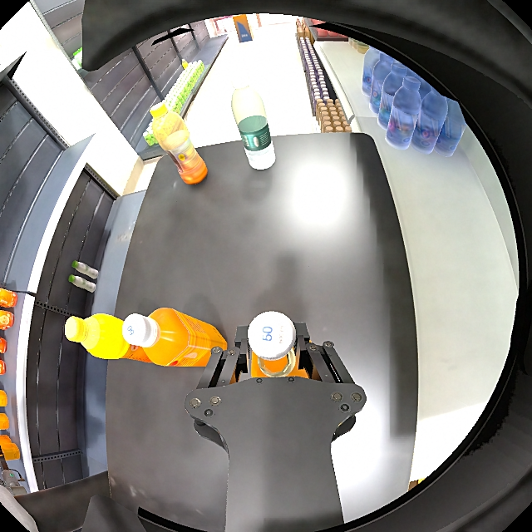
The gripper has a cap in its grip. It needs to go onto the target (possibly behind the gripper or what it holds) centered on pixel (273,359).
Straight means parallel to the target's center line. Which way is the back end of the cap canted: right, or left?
It's canted right.

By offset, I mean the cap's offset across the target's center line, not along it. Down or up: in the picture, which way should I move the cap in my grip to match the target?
down

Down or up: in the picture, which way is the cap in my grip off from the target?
up

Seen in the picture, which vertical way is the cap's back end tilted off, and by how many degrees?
Up, 4°

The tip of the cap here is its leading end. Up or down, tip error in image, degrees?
Down 4°

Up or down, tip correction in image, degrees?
Up 4°

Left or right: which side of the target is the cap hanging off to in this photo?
right

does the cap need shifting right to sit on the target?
no

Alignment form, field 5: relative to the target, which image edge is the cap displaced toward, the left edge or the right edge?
Right edge
